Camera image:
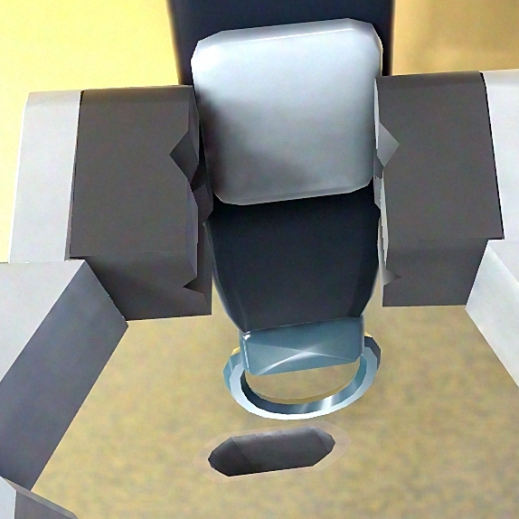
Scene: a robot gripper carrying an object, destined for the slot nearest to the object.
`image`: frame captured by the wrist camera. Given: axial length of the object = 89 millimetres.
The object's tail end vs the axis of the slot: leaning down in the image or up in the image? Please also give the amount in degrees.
up, 1 degree
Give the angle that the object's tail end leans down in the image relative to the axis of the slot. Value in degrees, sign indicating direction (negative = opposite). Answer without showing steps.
-1
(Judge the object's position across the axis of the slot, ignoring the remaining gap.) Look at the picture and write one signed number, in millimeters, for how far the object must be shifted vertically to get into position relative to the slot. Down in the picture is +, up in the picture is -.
-5.6 mm
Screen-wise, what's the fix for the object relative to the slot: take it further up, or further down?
Take it further up on the screen.
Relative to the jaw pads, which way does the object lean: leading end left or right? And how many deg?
left, 1 degree
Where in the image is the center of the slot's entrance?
(270,451)
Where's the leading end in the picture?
(305,413)
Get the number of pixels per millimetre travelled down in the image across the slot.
5.8
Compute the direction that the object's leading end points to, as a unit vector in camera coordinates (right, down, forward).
[0.00, 0.66, 0.75]
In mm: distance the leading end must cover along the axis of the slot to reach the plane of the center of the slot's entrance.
21.9 mm
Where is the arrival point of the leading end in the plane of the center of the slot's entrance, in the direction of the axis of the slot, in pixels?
(343,476)
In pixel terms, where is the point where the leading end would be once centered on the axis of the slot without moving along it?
(226,388)
